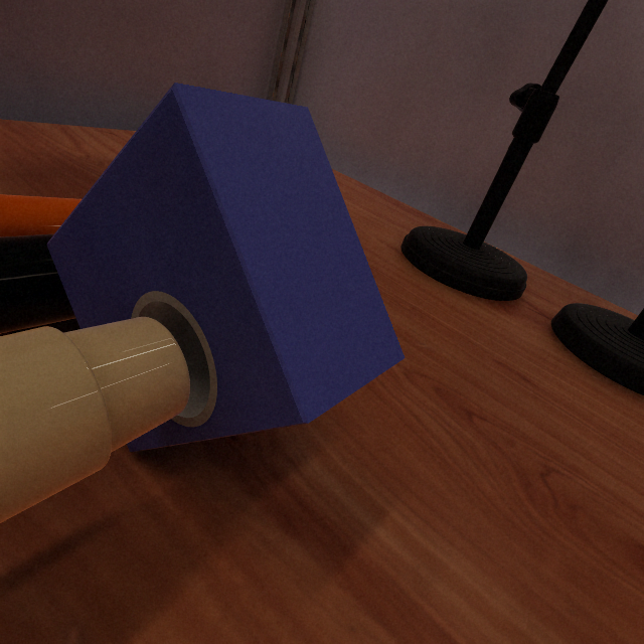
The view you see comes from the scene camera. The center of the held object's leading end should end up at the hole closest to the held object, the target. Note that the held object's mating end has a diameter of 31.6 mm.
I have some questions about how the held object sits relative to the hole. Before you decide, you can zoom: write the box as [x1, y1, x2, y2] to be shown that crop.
[0, 170, 340, 510]
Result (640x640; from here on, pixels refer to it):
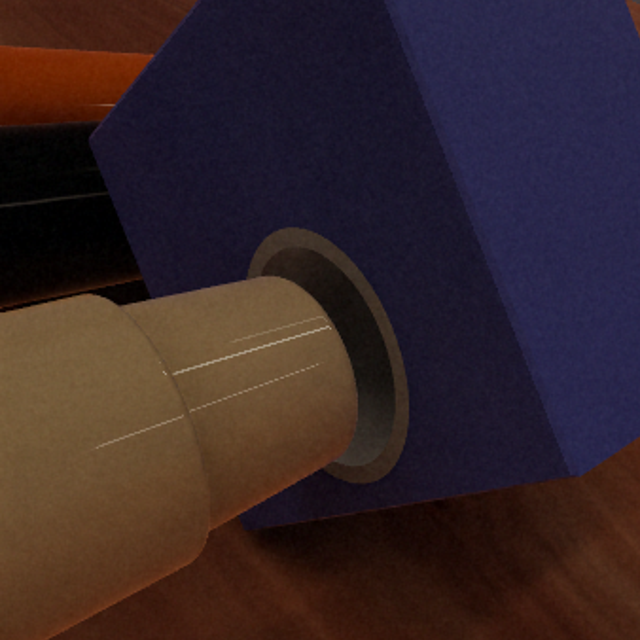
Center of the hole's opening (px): (320, 358)
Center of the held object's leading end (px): (300, 368)
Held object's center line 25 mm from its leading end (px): (91, 446)
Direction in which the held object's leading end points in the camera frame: [0.60, -0.25, 0.76]
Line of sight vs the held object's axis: 61°
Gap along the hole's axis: 7 mm
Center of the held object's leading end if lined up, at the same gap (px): (273, 376)
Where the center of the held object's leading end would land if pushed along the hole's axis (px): (348, 350)

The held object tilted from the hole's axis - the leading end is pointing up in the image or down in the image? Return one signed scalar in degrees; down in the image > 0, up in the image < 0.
0

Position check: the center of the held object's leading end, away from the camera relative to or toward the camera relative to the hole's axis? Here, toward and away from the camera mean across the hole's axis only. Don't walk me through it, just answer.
Toward

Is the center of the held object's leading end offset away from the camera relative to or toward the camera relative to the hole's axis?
Toward
